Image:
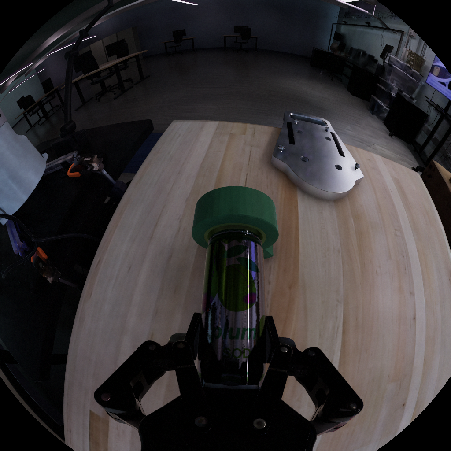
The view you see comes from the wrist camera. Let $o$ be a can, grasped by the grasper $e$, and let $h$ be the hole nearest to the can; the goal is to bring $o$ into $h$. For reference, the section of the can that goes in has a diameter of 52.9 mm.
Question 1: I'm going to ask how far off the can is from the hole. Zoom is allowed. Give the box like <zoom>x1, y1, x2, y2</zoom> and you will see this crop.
<zoom>110, 181, 380, 451</zoom>
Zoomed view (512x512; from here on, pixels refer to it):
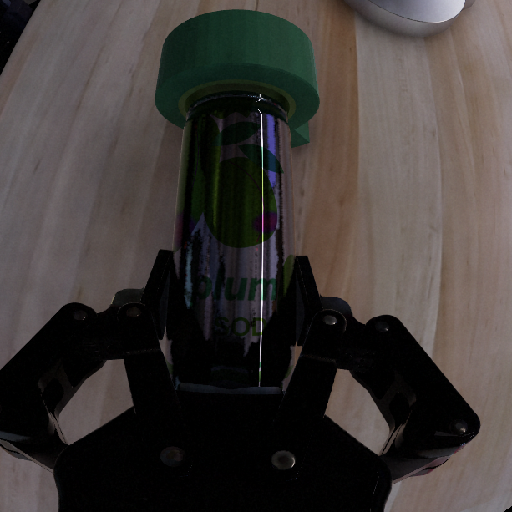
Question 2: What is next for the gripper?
Swing the can's rear end 5° away from the viewer, pivoting on its leading end. Then guide it straight in.
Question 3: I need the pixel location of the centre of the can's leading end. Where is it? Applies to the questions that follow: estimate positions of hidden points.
(237, 118)
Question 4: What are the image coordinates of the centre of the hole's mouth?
(236, 109)
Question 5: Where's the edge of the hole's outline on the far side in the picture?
(236, 130)
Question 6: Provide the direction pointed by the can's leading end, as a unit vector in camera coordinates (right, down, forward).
[0.04, -0.82, 0.57]
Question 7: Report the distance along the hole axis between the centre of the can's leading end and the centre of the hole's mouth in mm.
4.8 mm
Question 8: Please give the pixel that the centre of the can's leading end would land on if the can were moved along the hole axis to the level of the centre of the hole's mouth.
(237, 109)
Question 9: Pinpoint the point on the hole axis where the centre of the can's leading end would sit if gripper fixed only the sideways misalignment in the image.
(236, 118)
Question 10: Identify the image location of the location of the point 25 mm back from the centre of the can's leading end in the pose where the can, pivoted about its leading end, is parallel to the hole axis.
(235, 165)
